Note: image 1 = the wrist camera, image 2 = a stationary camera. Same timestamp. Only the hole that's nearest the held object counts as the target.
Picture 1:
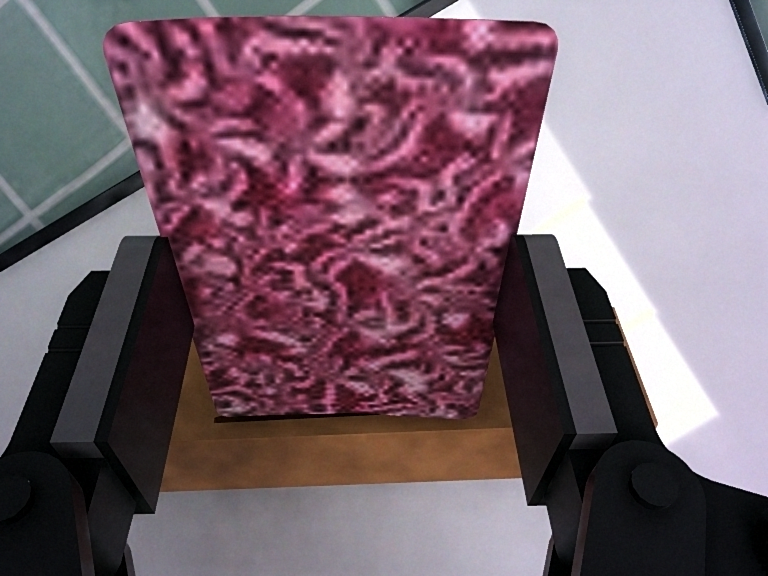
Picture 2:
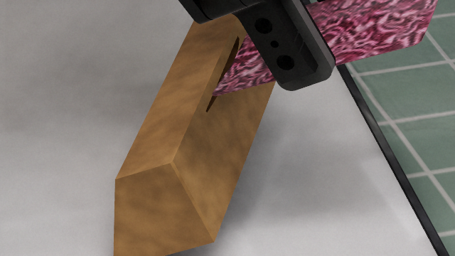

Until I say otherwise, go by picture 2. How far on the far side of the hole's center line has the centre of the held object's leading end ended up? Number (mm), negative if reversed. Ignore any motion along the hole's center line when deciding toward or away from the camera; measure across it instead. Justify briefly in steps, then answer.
Picture 2: leading end at (231, 61), hole at (224, 76)
Picture 1: leading end at (348, 415), hole at (337, 409)
Let g be the gap along the axis, d the offset away from picture 2's camera, and s the offset downward in picture 2
s ≈ -4.7 mm
In picture 2 it looks 4.4 mm out along the axis: 0.92 g + 0.39 d = 4.4
In picture 1 it looks 2.0 mm across the axis (right is positive): -0.82 d + 0.57 s = 2.0
Solving: g = 7.2 mm, d = -5.7 mm
Answer: -5.7

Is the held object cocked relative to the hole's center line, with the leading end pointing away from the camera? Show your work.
If it were straight, the held object would be seen about 67° from end-on
It's seen about 63° from end-on
Its back end leans 67 - 63 = 4° toward the camera, so its leading end points away from the camera
Answer: yes

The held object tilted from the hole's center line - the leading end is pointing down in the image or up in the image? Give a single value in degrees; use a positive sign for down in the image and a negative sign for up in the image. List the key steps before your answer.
Leading end at (231, 61)
50 mm back along its center line: (347, 28)
If it were straight, that would be at (349, 23)
The difference has a component of 4.4 px down in the image
At about 2.69 px/mm, that's 4.4 / 2.69 = 1.6 mm
Its back end leans asin(1.6 / 50) = 2° that way, so its leading end points up in the image
Answer: -2

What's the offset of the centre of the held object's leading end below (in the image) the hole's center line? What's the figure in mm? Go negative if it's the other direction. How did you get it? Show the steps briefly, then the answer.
Leading end at (231, 61), hole at (224, 76)
Gap along the axis ≈ 7.2 mm
Pushed straight in, it lands at (215, 66)
Its miss has a component of 12.1 px up in the image
Scale that way ≈ 2.57 px/mm
Offset = 12.1 / 2.57 = 4.7 mm
Answer: -4.7

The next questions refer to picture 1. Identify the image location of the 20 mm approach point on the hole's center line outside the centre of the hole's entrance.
(327, 355)

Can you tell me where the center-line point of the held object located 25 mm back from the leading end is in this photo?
(345, 341)

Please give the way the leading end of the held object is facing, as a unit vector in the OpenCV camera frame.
[-0.02, 0.71, 0.71]

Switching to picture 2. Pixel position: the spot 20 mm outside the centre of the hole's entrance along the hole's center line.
(270, 61)

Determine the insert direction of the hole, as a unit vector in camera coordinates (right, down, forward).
[-0.88, 0.27, 0.40]

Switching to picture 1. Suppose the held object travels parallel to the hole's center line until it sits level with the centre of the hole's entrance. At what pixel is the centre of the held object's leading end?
(351, 433)
